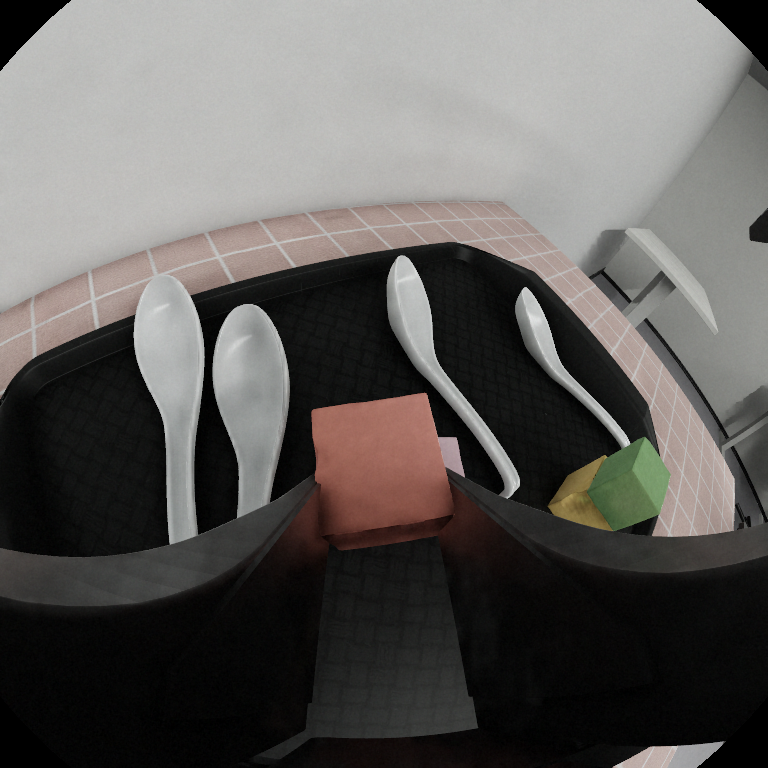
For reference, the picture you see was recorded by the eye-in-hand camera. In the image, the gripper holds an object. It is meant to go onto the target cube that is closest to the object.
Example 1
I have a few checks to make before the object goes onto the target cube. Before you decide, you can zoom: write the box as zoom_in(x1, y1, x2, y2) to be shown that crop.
zoom_in(230, 320, 600, 690)
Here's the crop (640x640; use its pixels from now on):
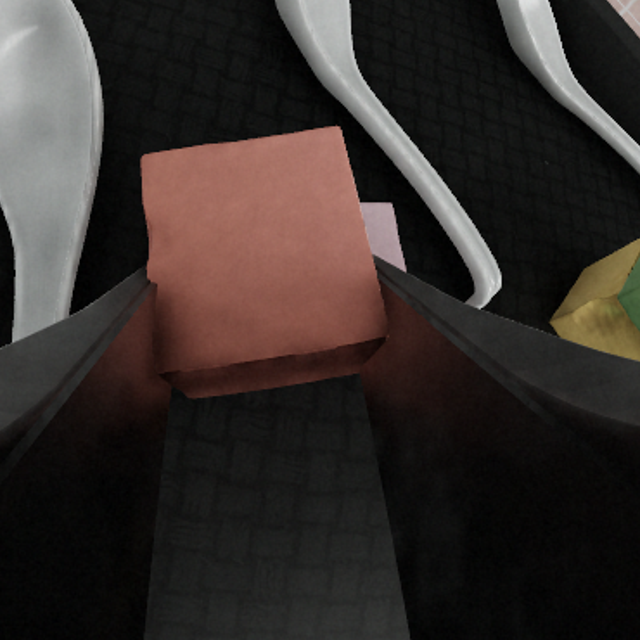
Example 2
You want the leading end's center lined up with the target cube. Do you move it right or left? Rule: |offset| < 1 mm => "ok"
Right
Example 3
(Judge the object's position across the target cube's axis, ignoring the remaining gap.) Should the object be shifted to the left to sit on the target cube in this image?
No
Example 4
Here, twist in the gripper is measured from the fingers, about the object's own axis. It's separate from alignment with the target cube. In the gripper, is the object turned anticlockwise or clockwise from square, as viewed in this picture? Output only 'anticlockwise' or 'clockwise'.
anticlockwise
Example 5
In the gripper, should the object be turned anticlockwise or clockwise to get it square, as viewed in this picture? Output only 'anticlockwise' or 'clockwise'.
clockwise
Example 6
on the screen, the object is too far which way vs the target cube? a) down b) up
a
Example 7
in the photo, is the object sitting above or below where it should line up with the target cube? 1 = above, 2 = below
2
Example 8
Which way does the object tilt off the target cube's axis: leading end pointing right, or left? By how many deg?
Right, 20.3 deg
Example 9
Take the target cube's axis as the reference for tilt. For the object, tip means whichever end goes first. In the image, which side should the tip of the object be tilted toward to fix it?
Left
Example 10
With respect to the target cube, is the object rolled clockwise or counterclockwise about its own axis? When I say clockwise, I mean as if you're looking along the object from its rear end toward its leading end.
Counterclockwise
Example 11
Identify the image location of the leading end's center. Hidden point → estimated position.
(262, 298)
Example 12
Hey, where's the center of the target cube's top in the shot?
(343, 265)
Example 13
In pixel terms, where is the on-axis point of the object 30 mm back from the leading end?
(255, 243)
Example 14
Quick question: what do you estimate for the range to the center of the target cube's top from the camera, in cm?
13.8 cm
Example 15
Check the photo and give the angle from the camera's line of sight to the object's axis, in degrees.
16.2 deg
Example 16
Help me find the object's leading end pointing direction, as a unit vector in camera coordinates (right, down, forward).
[0.03, 0.56, 0.83]
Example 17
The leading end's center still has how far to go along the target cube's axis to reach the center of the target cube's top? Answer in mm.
8.8 mm
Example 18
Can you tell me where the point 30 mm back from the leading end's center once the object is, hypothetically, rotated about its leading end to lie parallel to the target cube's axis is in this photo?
(323, 245)
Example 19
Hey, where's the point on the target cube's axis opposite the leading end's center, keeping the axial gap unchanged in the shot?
(360, 252)
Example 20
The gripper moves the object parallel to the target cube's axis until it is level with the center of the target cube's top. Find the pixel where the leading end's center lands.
(249, 309)
